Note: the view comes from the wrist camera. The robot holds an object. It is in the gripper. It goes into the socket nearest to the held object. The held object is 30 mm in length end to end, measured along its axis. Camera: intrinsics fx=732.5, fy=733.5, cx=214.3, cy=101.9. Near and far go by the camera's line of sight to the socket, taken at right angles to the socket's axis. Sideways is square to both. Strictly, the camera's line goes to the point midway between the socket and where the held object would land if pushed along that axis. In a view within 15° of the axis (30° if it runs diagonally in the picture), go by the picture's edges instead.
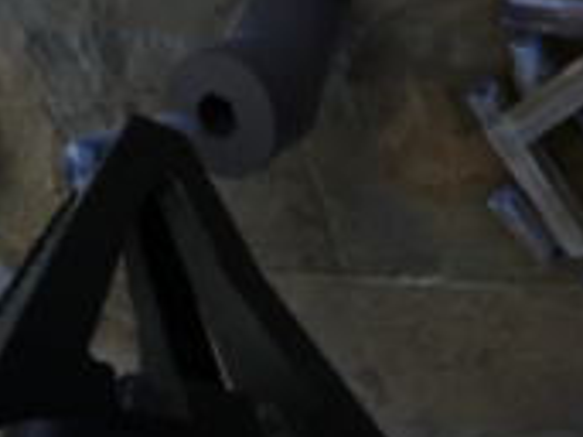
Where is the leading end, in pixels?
(179, 134)
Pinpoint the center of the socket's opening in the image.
(216, 116)
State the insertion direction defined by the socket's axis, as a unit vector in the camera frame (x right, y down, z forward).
[0.58, -0.31, 0.75]
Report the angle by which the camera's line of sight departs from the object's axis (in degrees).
44°
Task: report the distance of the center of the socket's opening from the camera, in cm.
17.5 cm
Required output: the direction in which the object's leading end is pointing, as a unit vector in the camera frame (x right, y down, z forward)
[0.63, -0.18, 0.76]
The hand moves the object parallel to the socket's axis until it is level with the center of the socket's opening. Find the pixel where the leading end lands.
(215, 114)
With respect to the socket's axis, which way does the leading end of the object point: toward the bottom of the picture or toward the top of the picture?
down
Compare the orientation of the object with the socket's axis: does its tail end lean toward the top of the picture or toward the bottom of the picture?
up
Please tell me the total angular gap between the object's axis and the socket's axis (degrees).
8°
